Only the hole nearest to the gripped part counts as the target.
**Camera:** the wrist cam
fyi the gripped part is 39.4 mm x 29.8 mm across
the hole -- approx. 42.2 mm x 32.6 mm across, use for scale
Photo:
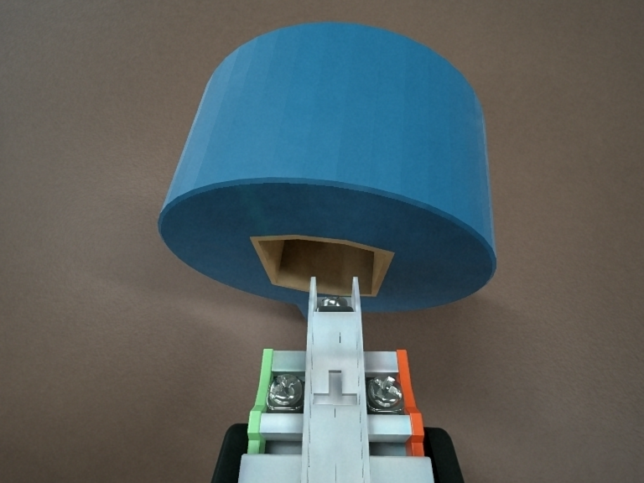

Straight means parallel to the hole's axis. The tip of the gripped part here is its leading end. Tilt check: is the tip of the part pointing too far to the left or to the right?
left
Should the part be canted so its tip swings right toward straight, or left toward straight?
Right
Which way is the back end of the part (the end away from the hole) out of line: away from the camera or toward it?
Toward it
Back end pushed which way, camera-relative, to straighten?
Away from the camera.
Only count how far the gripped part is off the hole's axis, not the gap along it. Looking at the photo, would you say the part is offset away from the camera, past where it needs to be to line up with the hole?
No
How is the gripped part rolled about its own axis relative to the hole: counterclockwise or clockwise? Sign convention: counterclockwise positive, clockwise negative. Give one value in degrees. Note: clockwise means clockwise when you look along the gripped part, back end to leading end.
1.2
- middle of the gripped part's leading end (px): [334, 309]
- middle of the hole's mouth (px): [322, 271]
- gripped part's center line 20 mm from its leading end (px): [334, 390]
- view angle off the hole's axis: 70.4 degrees
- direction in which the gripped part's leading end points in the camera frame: [0.02, -0.78, 0.63]
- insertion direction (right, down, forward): [0.13, -0.90, 0.41]
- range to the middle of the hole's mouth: 10.5 cm
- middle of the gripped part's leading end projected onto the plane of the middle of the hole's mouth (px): [339, 263]
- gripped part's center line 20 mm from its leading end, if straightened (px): [324, 392]
